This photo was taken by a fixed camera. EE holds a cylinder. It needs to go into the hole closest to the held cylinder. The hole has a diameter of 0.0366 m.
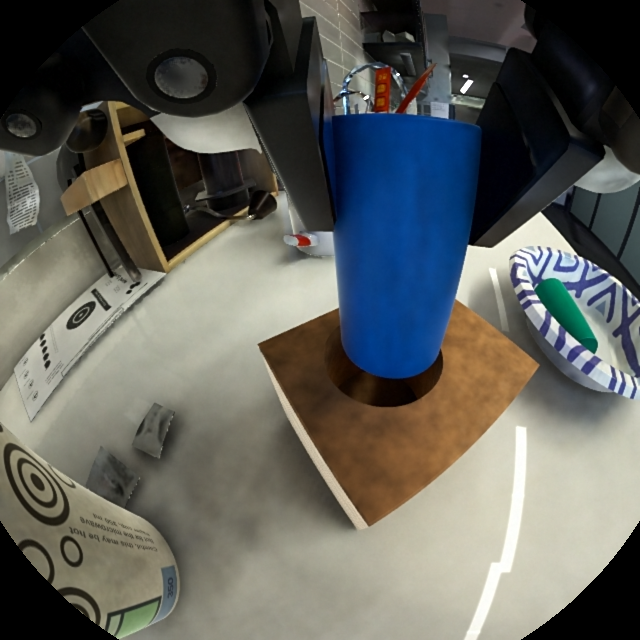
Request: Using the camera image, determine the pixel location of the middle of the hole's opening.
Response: [384, 352]
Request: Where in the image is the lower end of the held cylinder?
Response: [390, 338]
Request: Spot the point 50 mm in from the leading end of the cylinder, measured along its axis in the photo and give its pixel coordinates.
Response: [405, 162]
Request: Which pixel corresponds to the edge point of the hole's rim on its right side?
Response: [443, 361]
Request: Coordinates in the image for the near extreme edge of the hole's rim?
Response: [374, 406]
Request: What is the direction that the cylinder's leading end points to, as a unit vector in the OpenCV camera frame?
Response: [0.09, 0.74, 0.67]
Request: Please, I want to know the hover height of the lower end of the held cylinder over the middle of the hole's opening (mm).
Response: 2 mm
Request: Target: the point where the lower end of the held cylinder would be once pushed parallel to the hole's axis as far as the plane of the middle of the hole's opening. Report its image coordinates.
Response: [390, 343]
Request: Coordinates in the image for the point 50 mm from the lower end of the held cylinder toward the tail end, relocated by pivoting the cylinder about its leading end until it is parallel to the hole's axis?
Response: [406, 163]
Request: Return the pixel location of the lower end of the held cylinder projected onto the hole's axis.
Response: [384, 347]
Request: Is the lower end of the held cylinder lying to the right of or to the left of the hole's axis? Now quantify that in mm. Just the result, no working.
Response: Right, 1 mm
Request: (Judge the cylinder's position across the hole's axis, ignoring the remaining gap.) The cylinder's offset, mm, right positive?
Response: 1 mm
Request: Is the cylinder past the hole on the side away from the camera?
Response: Yes
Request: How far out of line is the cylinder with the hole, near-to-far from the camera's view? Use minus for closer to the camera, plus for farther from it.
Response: +4 mm
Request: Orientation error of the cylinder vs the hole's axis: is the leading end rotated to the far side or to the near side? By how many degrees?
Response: Near side, 0.6°
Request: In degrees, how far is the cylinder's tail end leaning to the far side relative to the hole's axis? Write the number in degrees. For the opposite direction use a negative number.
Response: 0.6
